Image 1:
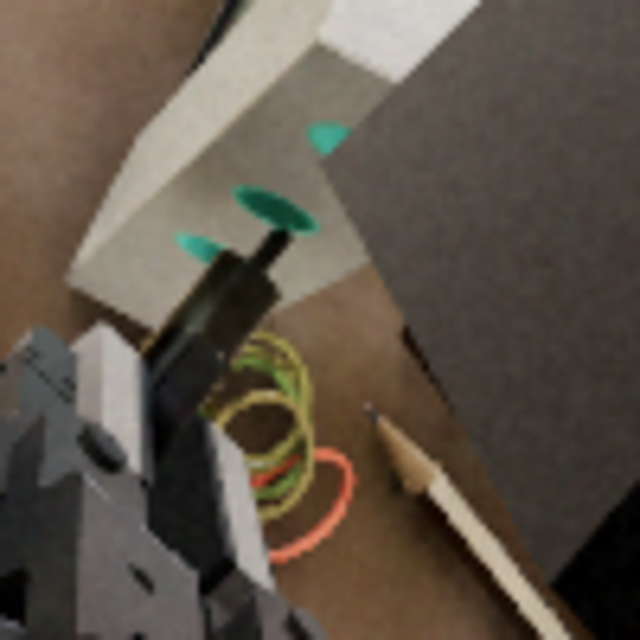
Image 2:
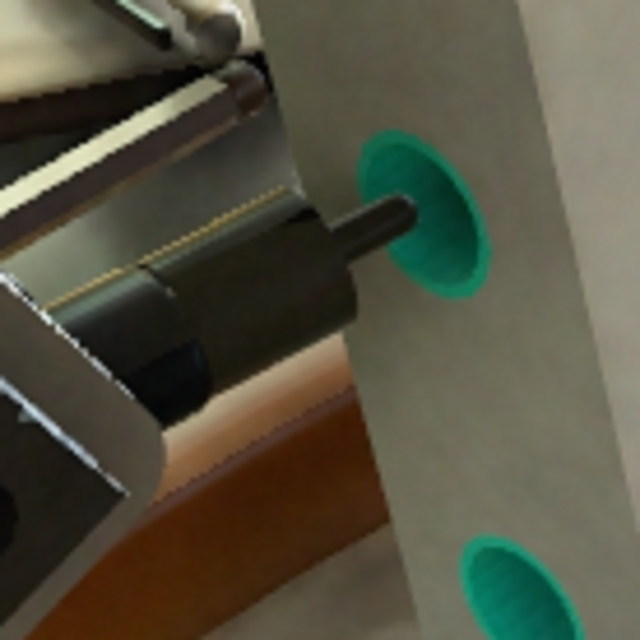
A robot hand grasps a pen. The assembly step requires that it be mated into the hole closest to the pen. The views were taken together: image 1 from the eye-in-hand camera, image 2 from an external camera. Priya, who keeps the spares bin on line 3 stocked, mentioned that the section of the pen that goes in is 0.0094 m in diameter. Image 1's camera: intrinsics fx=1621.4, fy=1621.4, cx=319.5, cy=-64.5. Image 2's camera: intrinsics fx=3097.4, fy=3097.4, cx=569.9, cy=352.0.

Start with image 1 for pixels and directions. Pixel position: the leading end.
(287, 228)

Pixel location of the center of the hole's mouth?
(275, 210)

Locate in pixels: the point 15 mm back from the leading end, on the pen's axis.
(211, 324)

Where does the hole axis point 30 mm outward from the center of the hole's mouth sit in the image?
(170, 438)

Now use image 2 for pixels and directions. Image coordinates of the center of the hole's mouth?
(422, 215)

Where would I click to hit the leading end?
(415, 205)

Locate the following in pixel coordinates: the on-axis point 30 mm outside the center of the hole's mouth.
(59, 442)

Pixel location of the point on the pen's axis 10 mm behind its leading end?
(280, 275)

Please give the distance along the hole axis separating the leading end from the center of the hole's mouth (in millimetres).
1.9

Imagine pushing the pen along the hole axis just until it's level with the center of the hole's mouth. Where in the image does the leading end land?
(436, 192)

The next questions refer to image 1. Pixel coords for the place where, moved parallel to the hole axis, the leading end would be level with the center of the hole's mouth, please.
(293, 214)

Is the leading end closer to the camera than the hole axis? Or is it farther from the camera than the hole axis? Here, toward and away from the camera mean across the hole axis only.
Closer

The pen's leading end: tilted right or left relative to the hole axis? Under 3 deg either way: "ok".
Right

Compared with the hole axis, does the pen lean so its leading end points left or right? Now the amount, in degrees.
13 deg right
